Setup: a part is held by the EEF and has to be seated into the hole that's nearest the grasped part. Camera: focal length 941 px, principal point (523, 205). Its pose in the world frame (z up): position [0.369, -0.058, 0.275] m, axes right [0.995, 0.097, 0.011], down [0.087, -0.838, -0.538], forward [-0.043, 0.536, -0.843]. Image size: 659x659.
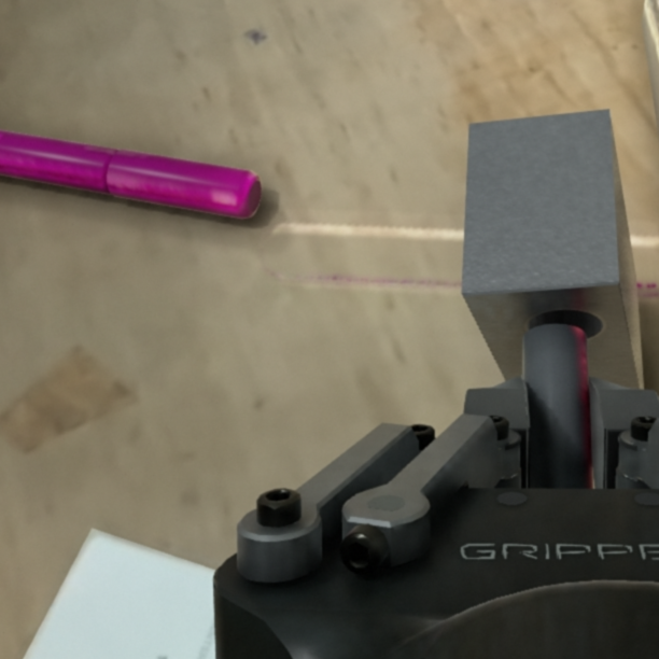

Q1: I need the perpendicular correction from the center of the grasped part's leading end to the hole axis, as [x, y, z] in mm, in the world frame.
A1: [2.5, 0.2, 0.1]
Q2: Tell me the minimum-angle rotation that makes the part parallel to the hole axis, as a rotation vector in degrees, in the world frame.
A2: [1, 0, 0]
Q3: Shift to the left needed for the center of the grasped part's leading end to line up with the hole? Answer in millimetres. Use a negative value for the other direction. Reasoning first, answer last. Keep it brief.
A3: Leading end at (554, 338), hole at (565, 326)
Gap along the axis ≈ 3.0 mm
Pushed straight in, it lands at (554, 326)
Its miss has a component of 10.5 px to the left
Scale that way ≈ 4.14 px/mm
Offset = 10.5 / 4.14 = 2.5 mm
Answer: -2.5
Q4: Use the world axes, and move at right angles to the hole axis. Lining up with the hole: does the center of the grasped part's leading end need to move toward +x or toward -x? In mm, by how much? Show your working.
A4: Move to the right ≈ 2.5 mm, along [0.99, 0.09, 0.05]
Move away from the viewer ≈ 0.0 mm, along [0.05, 0.00, -1.00]
x: 2.5 × 0.99 + 0.0 × 0.05 = 2.5 mm
Answer: 2.5 mm +x
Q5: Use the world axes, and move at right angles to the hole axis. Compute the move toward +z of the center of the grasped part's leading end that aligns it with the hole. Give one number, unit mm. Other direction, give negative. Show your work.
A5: Move to the right ≈ 2.5 mm, along [0.99, 0.09, 0.05]
Move away from the viewer ≈ 0.0 mm, along [0.05, 0.00, -1.00]
z: 2.5 × 0.05 + 0.0 × -1.0 = 0.1 mm
Answer: +0.1
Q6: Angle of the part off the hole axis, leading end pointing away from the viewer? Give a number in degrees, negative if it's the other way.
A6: +1
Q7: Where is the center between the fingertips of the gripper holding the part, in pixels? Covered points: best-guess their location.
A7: (553, 382)
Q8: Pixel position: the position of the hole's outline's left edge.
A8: (527, 326)
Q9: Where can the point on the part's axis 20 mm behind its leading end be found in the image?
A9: (556, 418)
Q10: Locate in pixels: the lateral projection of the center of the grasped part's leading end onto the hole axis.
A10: (565, 337)
